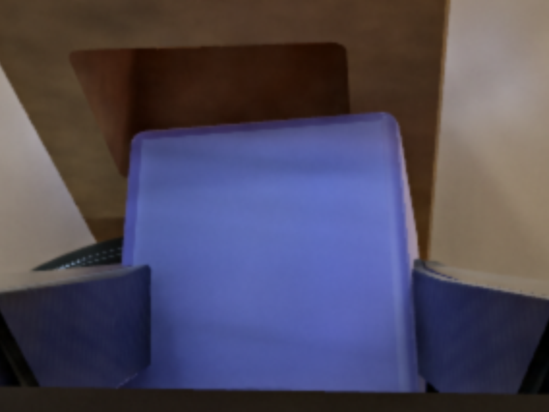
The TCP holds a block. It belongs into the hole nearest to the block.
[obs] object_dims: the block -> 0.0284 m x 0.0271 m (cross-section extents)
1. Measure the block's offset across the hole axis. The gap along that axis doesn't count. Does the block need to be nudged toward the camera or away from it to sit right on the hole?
Toward it
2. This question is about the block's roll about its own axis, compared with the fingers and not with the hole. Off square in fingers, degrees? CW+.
-9°
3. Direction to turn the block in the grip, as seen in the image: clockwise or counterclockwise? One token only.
clockwise
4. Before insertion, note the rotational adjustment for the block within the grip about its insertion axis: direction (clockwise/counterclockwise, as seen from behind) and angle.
Clockwise, 9°
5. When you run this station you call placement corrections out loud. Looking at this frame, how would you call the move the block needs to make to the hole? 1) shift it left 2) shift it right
1
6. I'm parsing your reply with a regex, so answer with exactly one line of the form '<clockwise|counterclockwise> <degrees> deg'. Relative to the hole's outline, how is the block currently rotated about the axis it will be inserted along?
counterclockwise 5 deg
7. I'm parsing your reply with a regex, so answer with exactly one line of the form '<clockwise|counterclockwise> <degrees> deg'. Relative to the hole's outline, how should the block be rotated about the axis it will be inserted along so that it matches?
clockwise 5 deg
